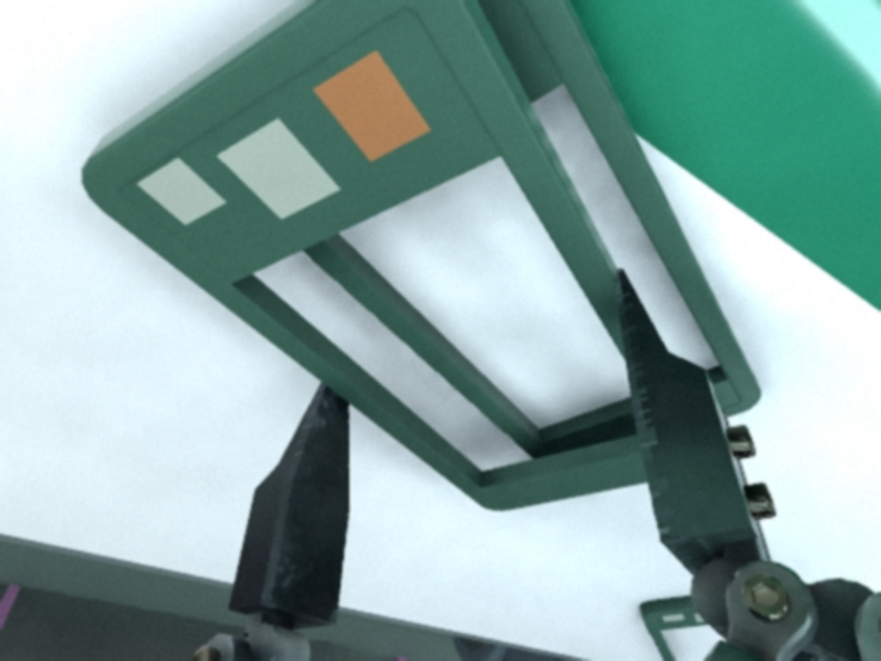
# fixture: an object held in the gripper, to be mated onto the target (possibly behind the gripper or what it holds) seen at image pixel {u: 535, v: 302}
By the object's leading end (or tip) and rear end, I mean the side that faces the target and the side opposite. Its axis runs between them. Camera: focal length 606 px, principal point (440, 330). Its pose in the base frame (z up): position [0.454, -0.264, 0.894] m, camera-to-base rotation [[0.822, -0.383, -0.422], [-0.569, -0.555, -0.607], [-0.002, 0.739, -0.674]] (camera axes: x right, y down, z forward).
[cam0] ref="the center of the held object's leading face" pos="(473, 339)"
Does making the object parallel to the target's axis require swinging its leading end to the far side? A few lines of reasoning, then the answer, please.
Leading end at (473, 339)
10 mm back along its center line: (473, 372)
If it were straight, that would be at (474, 371)
The difference has a component of 1.2 px to the far side
At about 2.66 px/mm, that's 1.2 / 2.66 = 0.5 mm
Its rear end leans asin(0.5 / 10) = 3° that way, so its leading end points to the near side
Answer: Yes
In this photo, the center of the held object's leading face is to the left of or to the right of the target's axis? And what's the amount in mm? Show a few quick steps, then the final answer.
Leading end at (473, 339), target at (535, 302)
Gap along the axis ≈ 11.8 mm
Pushed straight on, it lands at (471, 305)
Its miss has a component of 63.8 px left
Scale that way ≈ 3.89 px/mm
Offset = 63.8 / 3.89 = 16.4 mm
Answer: Left, 16.4 mm
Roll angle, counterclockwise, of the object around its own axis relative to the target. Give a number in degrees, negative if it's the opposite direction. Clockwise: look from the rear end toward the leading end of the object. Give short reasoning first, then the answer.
Across its leading end, its midline runs from (349, 381) to (627, 287)
Matched to the target, that would run from (355, 386) to (623, 280)
So it's rolled about 4° clockwise
Answer: -4
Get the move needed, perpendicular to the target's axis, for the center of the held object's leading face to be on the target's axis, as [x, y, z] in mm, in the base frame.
[14.2, -8.4, 0.0]
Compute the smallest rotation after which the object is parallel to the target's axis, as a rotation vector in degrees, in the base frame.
[-1, 3, 0]
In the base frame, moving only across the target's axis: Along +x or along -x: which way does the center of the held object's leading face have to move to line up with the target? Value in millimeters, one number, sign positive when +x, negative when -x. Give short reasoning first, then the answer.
Move right ≈ 16.4 mm, along [0.90, -0.45, 0.00]
Move to the far side ≈ 1.3 mm, along [-0.45, -0.90, 0.00]
x: 16.4 × 0.9 + 1.3 × -0.45 = 14.2 mm
Answer: 14.2
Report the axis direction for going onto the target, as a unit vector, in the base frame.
[0.00, 0.00, -1.00]
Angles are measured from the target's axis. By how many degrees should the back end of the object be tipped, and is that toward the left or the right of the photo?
2°, toward the right.
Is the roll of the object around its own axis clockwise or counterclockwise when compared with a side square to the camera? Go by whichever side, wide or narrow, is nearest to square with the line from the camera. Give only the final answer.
Counterclockwise
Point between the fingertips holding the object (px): (463, 317)
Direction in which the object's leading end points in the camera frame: [0.03, -0.77, 0.63]
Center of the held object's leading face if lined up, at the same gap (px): (540, 336)
